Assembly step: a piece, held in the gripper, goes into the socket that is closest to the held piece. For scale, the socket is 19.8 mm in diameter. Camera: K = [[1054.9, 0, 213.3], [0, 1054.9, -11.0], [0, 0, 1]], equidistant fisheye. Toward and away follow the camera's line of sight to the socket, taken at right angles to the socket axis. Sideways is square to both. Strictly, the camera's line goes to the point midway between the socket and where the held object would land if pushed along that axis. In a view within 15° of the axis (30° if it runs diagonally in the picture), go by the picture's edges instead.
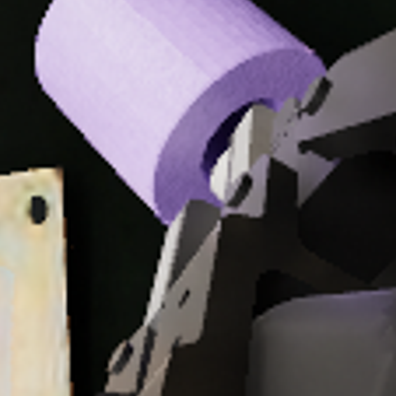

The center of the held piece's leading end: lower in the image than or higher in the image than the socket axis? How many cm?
0.27 cm lower

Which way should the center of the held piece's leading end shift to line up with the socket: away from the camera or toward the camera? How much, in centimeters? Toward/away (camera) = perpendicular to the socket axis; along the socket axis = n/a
0.17 cm away

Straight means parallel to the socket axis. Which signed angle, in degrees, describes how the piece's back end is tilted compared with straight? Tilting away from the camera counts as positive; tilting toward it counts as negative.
+6°

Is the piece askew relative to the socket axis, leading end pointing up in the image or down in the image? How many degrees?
2° up

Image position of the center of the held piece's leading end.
(241, 160)

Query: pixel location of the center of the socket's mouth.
(244, 142)

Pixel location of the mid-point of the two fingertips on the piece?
(263, 209)

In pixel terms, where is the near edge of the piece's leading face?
(227, 147)

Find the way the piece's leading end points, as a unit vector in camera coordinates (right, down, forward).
[-0.62, -0.56, 0.55]

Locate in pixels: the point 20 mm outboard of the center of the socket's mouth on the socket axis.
(315, 208)

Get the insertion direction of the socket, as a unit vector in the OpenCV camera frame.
[-0.60, -0.49, 0.64]

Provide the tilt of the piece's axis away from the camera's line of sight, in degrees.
64

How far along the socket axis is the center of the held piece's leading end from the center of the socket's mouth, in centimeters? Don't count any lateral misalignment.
0.31 cm

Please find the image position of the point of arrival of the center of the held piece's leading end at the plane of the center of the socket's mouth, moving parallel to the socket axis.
(231, 150)

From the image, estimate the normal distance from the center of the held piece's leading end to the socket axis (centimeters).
0.32

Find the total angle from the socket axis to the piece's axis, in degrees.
7
